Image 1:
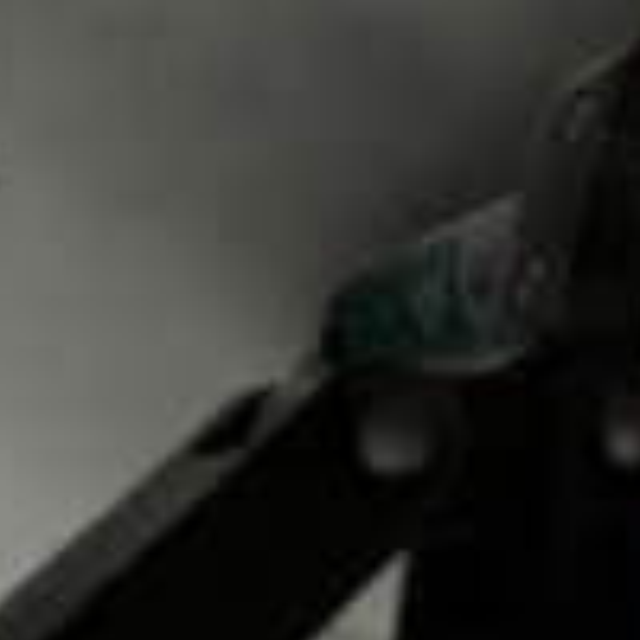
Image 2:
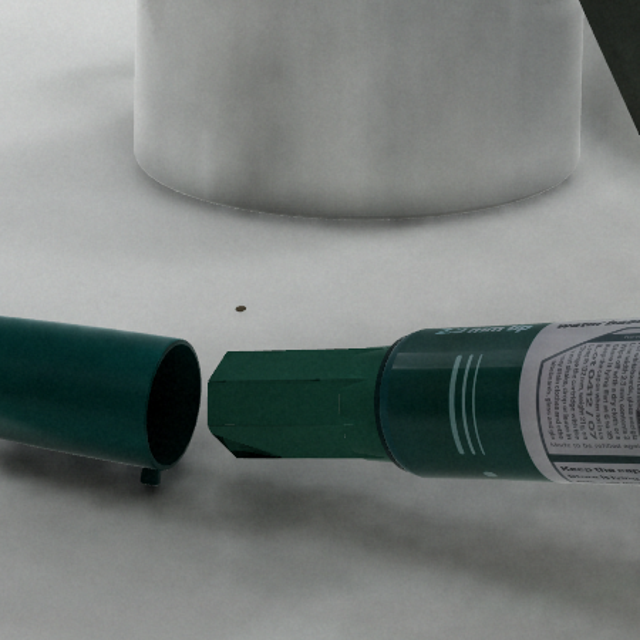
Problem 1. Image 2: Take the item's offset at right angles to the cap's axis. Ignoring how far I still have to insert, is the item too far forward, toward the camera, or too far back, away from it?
It's too far back.
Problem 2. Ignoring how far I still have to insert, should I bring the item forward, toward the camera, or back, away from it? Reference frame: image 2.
I should bring it forward.
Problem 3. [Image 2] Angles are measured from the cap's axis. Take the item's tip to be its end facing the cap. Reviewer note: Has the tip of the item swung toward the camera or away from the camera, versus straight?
The tip has swung 14° away from the camera.
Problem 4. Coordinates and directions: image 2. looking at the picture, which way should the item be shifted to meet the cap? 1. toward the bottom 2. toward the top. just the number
1
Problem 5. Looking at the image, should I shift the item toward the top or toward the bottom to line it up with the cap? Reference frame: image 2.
Shift it toward the bottom of the image.
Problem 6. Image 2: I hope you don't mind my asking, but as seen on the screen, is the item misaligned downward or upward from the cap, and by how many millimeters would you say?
Upward, 1 mm
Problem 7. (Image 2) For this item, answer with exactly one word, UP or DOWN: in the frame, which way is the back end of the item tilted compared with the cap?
UP
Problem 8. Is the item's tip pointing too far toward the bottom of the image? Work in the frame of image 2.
Yes
